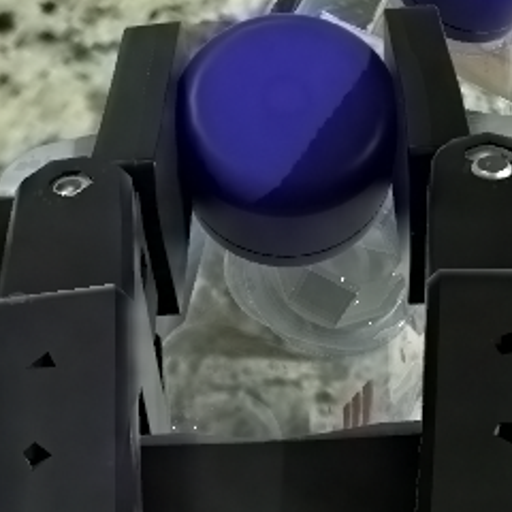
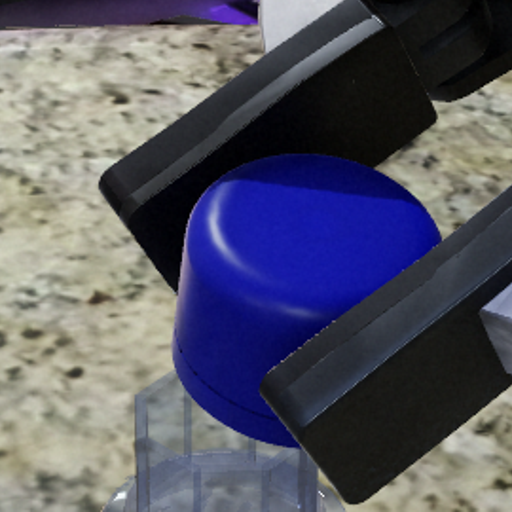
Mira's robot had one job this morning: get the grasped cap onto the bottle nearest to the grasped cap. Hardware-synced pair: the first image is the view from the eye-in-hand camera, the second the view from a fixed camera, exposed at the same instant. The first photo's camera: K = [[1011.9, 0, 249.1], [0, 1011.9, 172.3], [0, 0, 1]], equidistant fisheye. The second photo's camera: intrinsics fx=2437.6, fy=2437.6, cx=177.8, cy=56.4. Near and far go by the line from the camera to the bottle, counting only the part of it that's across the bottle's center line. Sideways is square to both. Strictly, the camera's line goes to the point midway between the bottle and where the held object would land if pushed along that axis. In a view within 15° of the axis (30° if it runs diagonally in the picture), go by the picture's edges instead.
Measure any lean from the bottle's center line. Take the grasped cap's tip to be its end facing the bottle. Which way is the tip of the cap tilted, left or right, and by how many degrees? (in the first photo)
Right, 9 degrees
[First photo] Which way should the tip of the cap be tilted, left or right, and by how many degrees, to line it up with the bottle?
Left, 9 degrees
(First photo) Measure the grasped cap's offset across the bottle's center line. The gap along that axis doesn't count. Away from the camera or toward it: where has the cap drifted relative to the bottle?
Toward it
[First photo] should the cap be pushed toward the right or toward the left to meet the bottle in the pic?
toward the right
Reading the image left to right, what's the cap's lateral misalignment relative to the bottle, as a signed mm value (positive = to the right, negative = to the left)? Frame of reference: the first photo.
-13.2 mm
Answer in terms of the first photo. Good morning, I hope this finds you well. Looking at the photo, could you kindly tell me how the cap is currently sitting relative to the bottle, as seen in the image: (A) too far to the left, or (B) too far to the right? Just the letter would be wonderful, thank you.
A
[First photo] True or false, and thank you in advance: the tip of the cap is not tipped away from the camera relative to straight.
False
